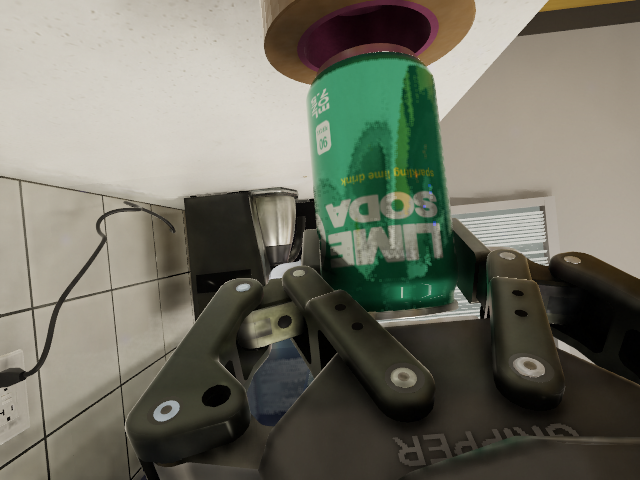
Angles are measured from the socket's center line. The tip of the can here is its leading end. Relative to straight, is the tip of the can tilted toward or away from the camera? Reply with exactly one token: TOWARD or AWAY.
AWAY
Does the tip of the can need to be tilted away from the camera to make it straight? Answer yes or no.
no
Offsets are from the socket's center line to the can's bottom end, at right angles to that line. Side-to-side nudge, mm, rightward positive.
1 mm
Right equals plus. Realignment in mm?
1 mm
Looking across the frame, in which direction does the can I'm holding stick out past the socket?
To the left.
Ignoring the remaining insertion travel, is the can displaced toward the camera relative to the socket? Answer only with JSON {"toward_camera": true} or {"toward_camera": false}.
{"toward_camera": true}
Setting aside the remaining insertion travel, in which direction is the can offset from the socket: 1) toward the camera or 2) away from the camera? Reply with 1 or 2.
1
